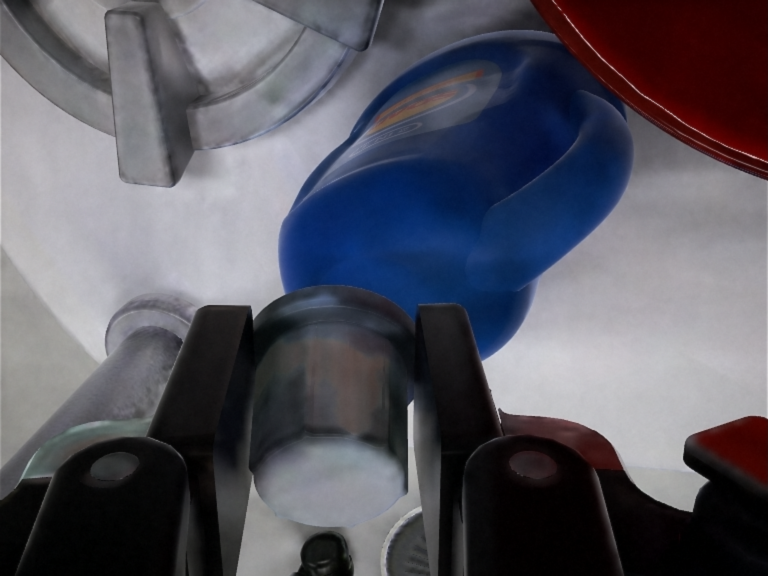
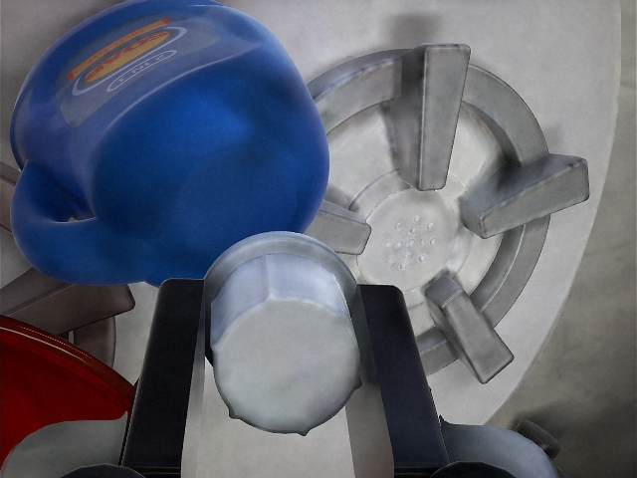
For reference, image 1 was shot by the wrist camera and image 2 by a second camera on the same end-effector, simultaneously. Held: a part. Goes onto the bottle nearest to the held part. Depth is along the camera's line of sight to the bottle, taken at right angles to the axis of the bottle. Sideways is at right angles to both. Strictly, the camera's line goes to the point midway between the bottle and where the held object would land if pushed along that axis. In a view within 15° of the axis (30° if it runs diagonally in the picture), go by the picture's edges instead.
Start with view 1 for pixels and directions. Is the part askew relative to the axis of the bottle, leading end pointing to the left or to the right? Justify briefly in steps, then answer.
Leading end at [334, 351]
20 mm back along its center line: [330, 459]
If it were straight, that would be at [282, 434]
The difference has a component of 53.9 px to the right
At about 7.84 px/mm, that's 53.9 / 7.84 = 6.9 mm
Its rear end leans asin(6.9 / 20) = 20° that way, so its leading end points to the left
=> left
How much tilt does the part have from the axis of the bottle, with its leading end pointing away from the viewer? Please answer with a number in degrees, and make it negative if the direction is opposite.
-2
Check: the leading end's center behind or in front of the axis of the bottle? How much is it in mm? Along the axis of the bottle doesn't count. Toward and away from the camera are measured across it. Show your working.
View 1: leading end at [334, 351], bottle at [379, 315]
View 2: leading end at [278, 310], bottle at [237, 207]
Let g be the gap along the axis, d the offset away from view 1's camera, and s the offset to the right in view 1
s ≈ -3.2 mm
In view 1 it looks 7.8 mm out along the axis: 0.57 g + 0.82 d + 0.02 s = 7.8
In view 2 it looks 16.7 mm out along the axis: 0.45 g - 0.39 d - 0.8 s = 16.7
Solving: g = 24.8 mm, d = -7.6 mm
=> 7.6 mm in front
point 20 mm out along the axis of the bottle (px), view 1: [342, 379]
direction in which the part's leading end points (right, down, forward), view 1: [-0.02, -0.64, 0.77]
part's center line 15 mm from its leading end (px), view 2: [284, 343]
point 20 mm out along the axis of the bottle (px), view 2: [273, 251]
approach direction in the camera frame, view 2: [-0.38, -0.38, 0.84]
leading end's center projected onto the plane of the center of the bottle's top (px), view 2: [234, 248]
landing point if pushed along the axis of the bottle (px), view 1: [381, 274]
